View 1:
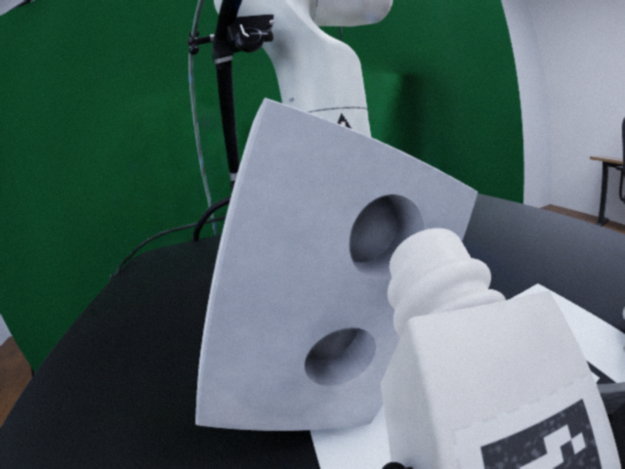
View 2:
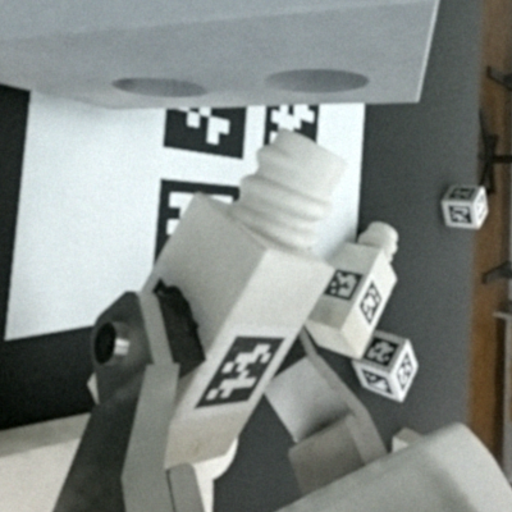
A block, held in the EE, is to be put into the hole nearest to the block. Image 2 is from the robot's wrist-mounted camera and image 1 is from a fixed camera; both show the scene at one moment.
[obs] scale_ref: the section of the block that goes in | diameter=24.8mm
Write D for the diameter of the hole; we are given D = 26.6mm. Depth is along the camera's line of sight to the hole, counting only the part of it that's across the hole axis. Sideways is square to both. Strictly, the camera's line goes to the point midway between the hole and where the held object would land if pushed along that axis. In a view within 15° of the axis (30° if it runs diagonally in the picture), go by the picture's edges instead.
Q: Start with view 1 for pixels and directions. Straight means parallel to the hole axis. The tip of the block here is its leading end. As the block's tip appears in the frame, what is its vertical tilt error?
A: Tip tilted up
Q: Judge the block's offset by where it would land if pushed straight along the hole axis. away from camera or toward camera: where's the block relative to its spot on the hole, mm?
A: away from camera, 1.7 mm
